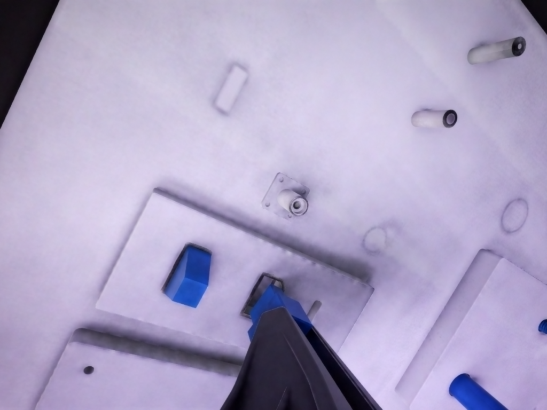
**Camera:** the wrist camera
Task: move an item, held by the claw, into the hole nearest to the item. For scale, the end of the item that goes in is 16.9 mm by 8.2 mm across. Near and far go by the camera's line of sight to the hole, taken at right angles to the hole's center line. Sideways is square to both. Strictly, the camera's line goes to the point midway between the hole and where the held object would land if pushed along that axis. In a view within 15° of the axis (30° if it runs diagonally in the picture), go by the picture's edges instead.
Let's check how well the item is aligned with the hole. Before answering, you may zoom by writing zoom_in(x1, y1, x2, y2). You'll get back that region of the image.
zoom_in(220, 260, 320, 360)
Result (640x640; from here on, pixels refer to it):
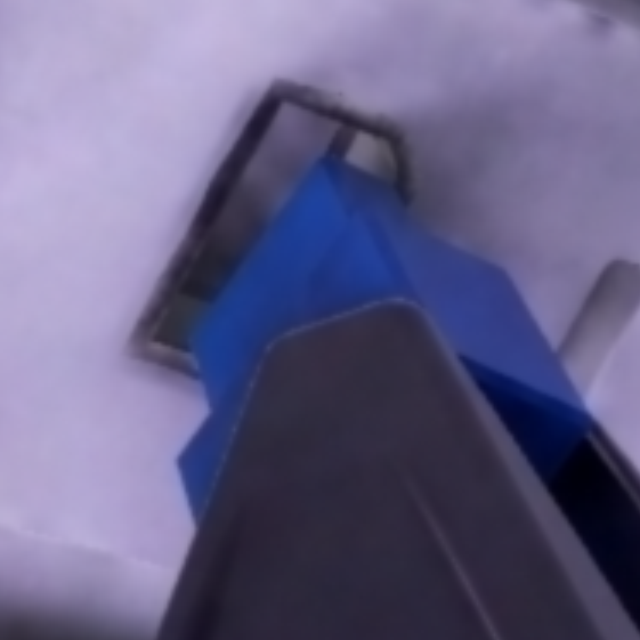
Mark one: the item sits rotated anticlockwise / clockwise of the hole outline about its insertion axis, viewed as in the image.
clockwise
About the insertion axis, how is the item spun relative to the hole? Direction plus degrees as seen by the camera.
CW 5.2°
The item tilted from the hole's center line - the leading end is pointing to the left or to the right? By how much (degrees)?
3.5 degrees right
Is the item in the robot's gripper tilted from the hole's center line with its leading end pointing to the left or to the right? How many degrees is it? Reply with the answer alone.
3.5 degrees right
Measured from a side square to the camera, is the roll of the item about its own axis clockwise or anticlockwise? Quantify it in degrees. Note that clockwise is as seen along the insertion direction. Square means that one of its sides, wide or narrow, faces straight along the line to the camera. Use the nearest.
35.1 degrees anticlockwise
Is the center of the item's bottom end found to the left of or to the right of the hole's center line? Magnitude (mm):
0.1 mm right
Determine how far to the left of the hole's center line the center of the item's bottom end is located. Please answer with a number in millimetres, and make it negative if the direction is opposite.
-0.1
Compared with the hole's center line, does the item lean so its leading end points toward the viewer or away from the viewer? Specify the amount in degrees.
1.4 degrees toward
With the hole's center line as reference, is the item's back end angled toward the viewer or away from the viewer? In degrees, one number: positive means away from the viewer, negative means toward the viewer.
1.4
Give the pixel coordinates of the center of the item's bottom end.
[300, 269]
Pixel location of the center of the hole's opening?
[285, 245]
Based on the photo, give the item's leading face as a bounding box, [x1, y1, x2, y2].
[191, 154, 396, 370]
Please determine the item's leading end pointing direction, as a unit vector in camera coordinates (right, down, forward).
[-0.27, -0.30, 0.92]
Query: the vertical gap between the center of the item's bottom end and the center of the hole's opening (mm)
3.1
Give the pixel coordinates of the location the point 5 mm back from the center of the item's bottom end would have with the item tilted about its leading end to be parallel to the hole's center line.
[322, 309]
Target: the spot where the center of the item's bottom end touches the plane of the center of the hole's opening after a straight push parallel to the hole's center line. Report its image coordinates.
[287, 245]
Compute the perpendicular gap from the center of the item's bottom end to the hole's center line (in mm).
0.1
